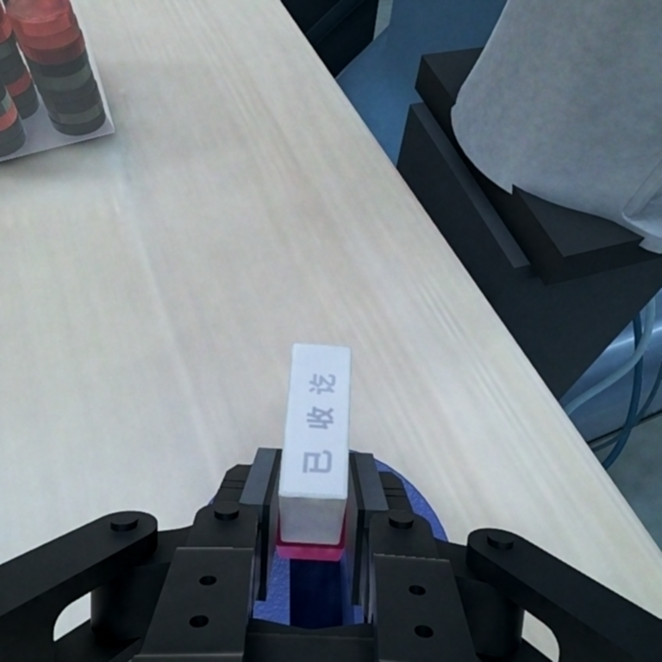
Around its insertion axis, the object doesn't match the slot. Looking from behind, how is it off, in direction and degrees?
Clockwise by 5°
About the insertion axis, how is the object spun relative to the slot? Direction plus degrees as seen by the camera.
CW 5°
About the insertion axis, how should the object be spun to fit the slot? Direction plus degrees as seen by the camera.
CCW 5°
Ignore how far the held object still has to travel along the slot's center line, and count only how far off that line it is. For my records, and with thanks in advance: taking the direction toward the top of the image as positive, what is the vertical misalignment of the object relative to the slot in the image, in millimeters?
+22 mm
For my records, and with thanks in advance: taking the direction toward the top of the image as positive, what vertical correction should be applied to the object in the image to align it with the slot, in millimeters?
-22 mm
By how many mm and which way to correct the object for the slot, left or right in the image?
3 mm right
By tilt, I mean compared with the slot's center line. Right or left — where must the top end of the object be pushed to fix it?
It must be pushed to the right.
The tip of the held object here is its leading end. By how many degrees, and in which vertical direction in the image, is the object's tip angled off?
4° up
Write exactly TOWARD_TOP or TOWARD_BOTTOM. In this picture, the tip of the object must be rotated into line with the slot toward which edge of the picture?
TOWARD_BOTTOM
